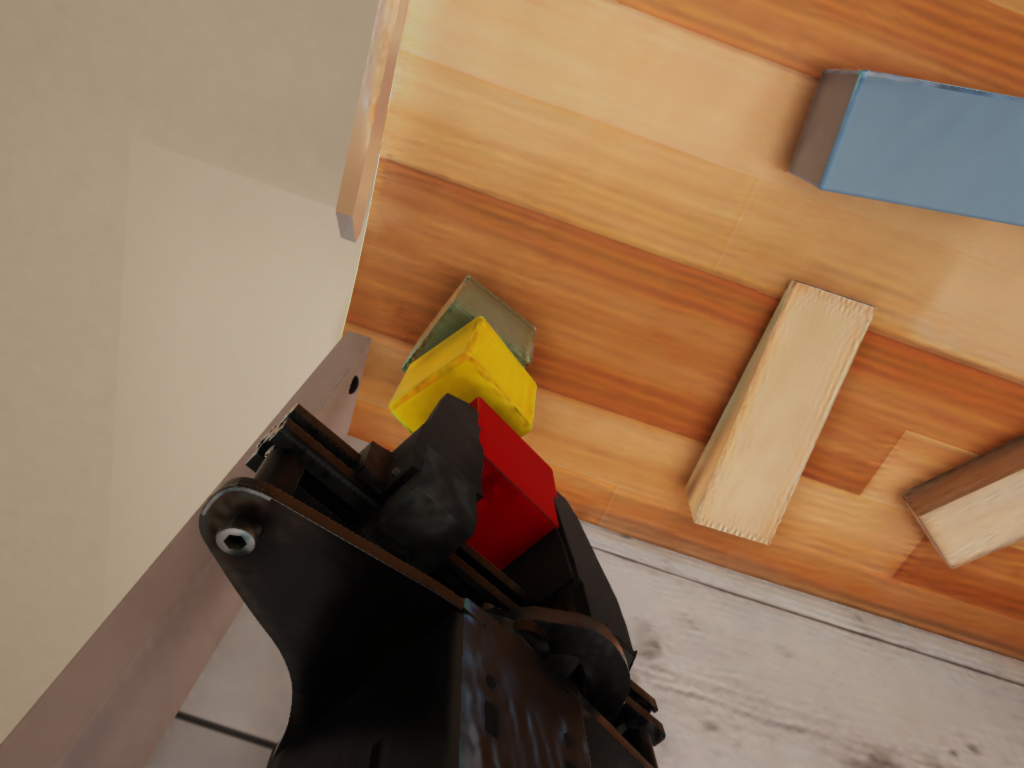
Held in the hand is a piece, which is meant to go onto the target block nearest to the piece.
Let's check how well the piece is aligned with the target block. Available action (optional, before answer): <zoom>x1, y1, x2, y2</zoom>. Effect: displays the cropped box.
<zoom>320, 260, 650, 590</zoom>
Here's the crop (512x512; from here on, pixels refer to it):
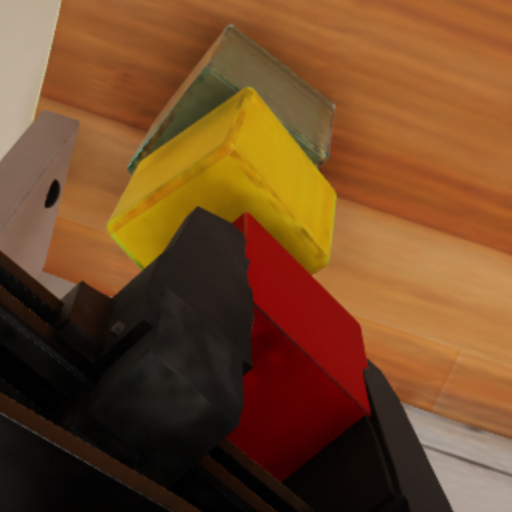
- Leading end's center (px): [243, 317]
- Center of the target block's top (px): [216, 248]
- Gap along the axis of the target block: 8 mm
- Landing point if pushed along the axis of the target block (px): [249, 293]

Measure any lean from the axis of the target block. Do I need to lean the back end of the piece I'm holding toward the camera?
No.

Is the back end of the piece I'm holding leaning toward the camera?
Yes.

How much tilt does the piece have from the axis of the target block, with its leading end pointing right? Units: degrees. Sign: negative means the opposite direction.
-5

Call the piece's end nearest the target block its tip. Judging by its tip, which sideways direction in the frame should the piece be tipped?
Right

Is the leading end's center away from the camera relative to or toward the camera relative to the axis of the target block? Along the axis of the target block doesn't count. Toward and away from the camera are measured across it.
Away

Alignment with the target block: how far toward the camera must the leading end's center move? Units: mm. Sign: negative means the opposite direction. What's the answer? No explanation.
7

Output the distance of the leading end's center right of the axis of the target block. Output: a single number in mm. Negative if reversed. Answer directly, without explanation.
8

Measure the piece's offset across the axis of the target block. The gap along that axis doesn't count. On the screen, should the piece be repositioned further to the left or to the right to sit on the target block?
It should be repositioned further to the left.

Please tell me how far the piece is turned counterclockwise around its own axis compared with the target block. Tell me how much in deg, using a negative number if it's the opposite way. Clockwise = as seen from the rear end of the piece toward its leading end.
5
